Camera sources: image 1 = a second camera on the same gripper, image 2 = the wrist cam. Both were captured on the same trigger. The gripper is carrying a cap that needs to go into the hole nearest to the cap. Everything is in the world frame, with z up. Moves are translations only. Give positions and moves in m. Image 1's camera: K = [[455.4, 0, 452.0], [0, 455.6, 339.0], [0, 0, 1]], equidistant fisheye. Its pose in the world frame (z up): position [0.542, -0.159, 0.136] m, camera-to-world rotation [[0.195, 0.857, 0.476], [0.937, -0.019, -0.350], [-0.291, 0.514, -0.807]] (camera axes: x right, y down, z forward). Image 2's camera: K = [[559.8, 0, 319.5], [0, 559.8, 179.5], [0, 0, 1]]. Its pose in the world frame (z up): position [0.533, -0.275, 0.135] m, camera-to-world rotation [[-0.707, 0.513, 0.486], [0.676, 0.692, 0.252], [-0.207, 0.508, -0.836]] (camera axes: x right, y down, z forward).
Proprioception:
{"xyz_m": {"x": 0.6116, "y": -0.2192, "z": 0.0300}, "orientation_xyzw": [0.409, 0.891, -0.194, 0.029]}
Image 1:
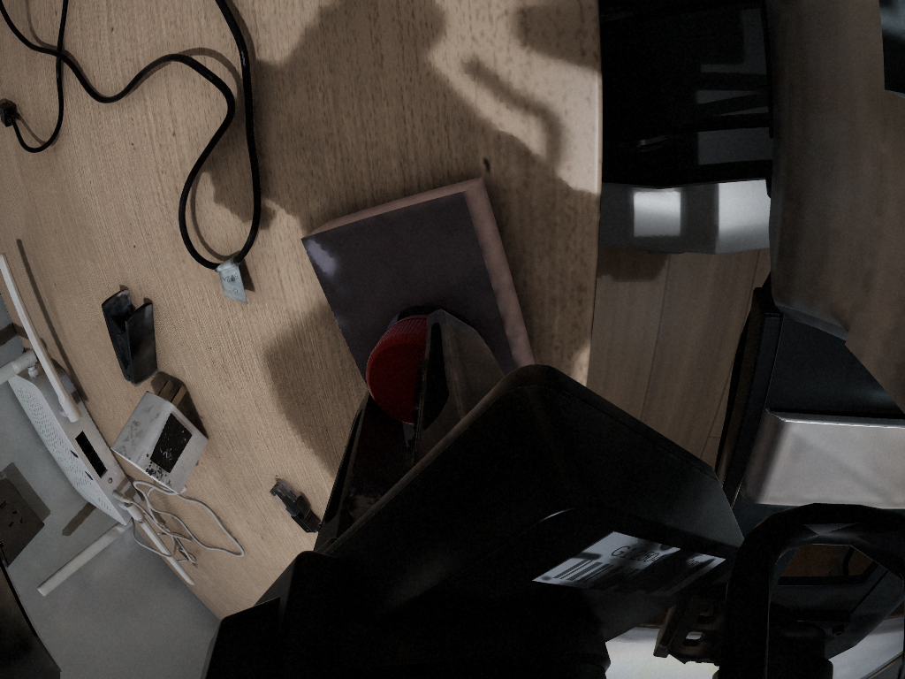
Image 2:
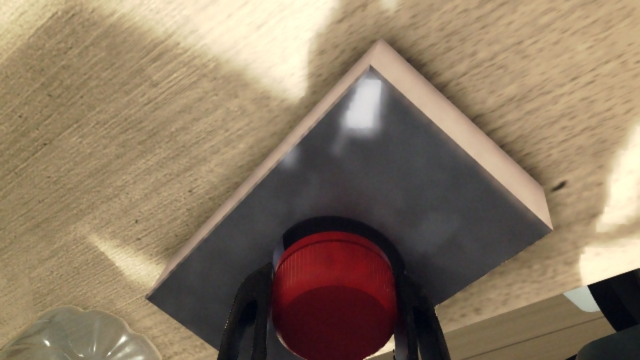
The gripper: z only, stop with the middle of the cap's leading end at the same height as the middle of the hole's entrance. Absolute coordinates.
{"x": 0.6116, "y": -0.2192, "z": 0.0250}
